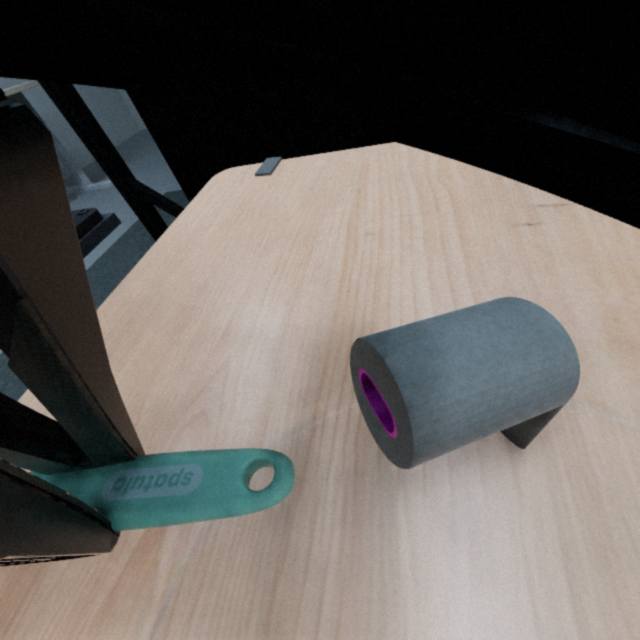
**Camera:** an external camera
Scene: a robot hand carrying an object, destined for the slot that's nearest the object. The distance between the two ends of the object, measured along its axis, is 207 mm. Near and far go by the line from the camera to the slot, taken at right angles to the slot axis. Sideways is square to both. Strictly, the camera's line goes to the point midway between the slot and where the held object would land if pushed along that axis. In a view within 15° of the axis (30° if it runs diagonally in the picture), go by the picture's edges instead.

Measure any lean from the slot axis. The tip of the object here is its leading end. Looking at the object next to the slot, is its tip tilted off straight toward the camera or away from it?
Its tip is tilted off toward the camera.
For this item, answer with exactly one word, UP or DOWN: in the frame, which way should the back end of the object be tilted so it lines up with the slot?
DOWN
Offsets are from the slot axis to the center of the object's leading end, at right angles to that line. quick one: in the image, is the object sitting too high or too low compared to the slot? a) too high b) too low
b
